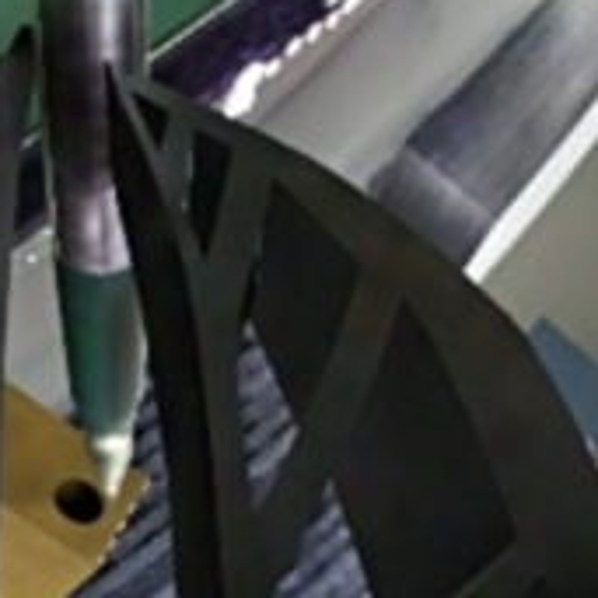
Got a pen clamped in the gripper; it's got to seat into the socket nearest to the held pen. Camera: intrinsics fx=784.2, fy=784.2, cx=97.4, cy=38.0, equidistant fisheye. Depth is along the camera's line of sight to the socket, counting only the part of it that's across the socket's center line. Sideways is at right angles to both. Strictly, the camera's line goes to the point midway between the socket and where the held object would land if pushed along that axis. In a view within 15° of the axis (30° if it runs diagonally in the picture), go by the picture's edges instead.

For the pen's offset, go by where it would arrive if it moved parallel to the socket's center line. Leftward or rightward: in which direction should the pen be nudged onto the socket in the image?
Leftward

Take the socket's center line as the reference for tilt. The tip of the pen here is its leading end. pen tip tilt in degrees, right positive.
21

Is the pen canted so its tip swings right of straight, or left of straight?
Right

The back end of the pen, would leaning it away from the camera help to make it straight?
Yes
